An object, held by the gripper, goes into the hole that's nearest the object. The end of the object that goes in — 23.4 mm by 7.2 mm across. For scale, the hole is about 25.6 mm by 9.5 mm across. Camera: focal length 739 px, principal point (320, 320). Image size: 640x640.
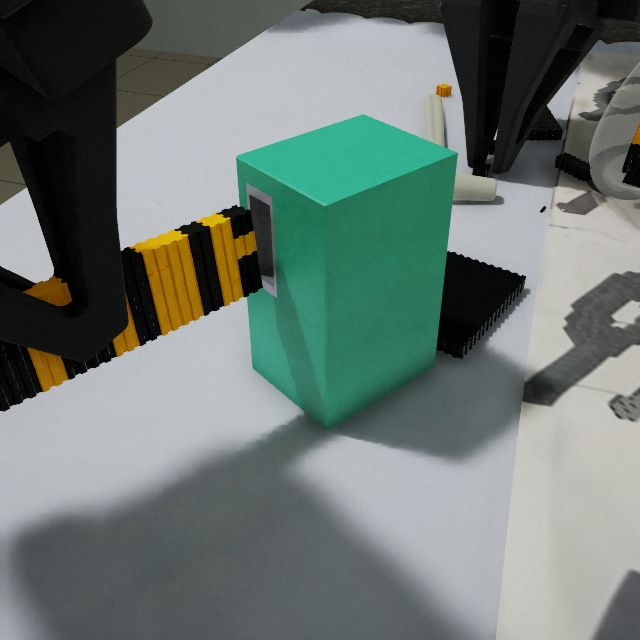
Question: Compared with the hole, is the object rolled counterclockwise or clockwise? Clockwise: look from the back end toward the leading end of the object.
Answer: Counterclockwise
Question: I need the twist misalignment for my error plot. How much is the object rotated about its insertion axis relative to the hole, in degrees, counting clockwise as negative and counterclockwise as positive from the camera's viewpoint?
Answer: 7°
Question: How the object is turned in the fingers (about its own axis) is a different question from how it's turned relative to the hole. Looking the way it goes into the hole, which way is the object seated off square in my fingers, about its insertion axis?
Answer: Counterclockwise
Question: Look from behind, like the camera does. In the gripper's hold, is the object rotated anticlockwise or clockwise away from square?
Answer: It's rotated anticlockwise by 7 degrees.
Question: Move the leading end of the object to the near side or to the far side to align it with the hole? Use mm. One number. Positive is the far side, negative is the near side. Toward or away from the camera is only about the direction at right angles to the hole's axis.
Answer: 0.1
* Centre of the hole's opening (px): (261, 241)
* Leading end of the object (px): (250, 246)
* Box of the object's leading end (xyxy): [237, 203, 263, 287]
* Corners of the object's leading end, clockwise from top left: (237, 203), (252, 210), (263, 287), (249, 279)
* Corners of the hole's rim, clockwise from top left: (248, 193), (270, 205), (274, 287), (254, 274)
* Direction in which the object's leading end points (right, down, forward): [0.76, -0.40, 0.51]
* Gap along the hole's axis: 3.8 mm
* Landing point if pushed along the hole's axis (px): (262, 242)
